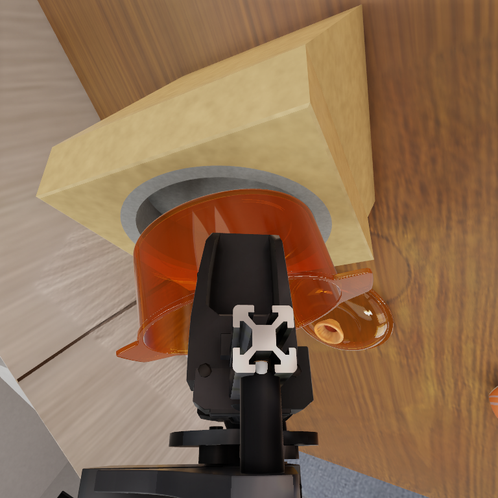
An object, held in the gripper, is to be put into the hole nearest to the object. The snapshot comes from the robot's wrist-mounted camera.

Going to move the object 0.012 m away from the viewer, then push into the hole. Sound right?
Not yet. Swing the object's back end 15 degrees to the left, pivoting on its leading end. Then make that move, and slide it straight in.

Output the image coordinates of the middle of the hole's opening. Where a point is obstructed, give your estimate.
[227, 233]

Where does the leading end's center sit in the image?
[225, 241]

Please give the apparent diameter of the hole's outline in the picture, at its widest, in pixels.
181

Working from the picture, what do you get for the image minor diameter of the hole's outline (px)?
92

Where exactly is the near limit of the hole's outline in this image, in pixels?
[230, 177]

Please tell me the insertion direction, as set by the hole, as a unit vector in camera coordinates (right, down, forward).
[0.02, -0.89, 0.46]

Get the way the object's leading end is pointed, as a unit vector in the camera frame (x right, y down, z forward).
[-0.24, -0.87, 0.44]

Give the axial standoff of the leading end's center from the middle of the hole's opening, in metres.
0.011

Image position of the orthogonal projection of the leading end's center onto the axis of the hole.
[226, 253]

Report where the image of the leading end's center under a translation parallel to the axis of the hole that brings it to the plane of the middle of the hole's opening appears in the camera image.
[226, 219]
